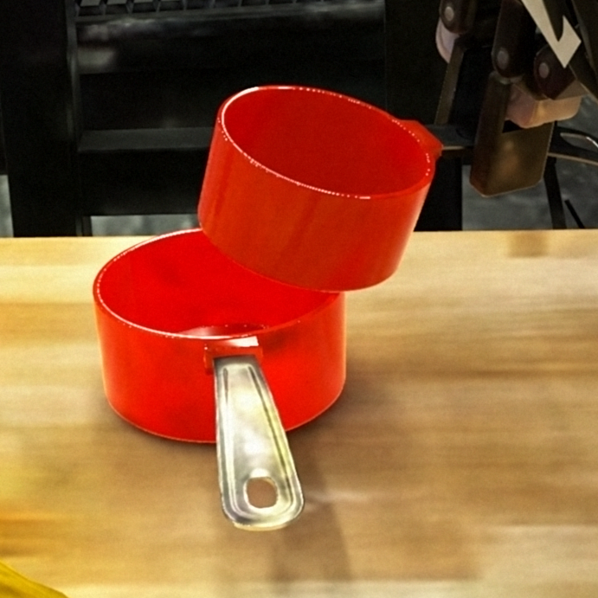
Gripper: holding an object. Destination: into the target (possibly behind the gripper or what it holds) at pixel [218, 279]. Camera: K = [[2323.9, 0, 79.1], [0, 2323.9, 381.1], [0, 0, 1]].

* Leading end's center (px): (298, 237)
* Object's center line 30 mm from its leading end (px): (324, 146)
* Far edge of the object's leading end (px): (296, 187)
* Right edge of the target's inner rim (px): (339, 272)
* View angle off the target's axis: 64 degrees
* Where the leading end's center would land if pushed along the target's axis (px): (299, 270)
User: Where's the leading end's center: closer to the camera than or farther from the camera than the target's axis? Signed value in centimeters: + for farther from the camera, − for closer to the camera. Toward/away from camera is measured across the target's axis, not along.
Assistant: 0.32
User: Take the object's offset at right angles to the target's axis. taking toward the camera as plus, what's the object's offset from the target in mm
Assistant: -3.2 mm
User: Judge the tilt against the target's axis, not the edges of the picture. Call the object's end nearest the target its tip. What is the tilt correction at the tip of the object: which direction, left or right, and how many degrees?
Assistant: Right, 16°
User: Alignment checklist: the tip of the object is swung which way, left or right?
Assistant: left
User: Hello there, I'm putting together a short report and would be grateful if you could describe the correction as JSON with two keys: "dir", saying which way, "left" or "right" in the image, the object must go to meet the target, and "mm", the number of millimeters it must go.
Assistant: {"dir": "left", "mm": 23.5}
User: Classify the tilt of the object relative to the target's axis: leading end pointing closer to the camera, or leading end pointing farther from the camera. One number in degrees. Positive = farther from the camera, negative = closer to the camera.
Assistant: 5
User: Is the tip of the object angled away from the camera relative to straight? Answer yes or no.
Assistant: yes
